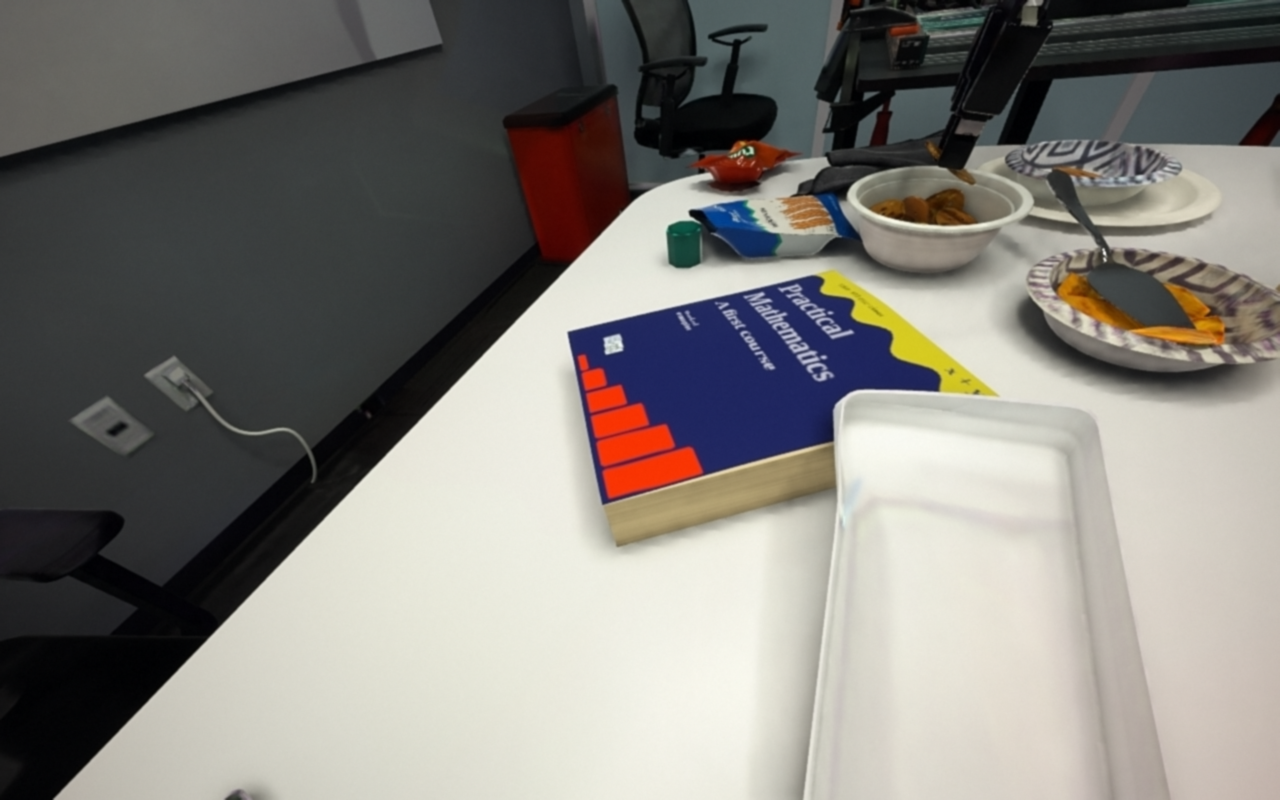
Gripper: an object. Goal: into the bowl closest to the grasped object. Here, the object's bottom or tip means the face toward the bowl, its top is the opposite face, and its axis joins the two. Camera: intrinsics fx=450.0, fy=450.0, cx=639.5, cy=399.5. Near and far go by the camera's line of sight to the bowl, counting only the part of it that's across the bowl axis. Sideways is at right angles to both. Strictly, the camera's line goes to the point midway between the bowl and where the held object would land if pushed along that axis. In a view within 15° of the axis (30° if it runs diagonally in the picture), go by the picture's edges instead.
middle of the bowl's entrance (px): (934, 193)
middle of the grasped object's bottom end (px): (948, 165)
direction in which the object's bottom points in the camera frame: [-0.42, 0.50, 0.76]
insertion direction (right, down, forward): [0.12, 0.71, 0.69]
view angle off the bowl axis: 70°
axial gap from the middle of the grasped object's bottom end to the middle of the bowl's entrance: 28.6 mm
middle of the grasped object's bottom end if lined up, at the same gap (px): (945, 162)
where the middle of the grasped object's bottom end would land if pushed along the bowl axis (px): (937, 197)
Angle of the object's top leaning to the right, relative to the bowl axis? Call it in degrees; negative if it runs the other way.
+33
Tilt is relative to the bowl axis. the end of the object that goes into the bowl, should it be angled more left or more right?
right
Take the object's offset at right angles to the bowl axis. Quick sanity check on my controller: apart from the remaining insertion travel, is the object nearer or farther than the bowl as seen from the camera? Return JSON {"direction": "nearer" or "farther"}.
{"direction": "nearer"}
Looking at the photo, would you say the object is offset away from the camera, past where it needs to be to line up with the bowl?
No
